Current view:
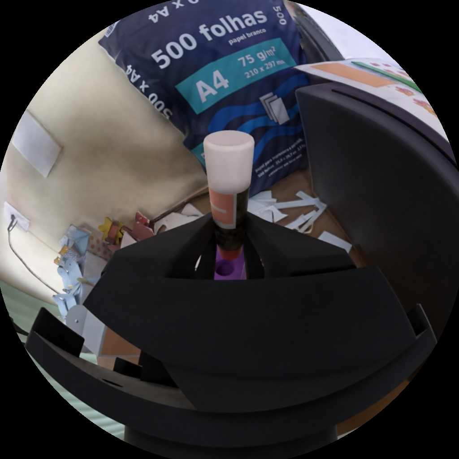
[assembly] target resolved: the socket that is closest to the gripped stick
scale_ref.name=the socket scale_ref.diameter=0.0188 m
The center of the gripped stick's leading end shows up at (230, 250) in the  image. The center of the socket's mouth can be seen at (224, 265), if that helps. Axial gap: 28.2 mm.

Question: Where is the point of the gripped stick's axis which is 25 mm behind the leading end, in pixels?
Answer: (229, 230)
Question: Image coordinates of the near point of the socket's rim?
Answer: (225, 276)
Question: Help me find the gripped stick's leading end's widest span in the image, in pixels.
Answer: 23
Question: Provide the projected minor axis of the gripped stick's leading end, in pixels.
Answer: 20
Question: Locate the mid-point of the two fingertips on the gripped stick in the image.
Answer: (229, 219)
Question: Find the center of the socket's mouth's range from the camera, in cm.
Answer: 14.5 cm
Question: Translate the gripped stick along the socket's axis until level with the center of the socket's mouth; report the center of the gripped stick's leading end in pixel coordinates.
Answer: (230, 263)
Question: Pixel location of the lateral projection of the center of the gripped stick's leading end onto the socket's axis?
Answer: (222, 253)
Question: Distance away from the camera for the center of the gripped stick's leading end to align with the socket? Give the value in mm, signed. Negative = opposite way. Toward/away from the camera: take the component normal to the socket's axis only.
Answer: -1.8
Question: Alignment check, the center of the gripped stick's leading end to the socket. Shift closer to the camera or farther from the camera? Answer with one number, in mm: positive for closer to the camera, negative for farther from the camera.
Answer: +1.8
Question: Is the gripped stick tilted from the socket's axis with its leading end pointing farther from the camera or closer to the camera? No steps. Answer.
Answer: Closer
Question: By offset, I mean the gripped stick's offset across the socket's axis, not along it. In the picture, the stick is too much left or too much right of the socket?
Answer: Too much right
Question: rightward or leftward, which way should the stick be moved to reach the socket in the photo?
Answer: leftward
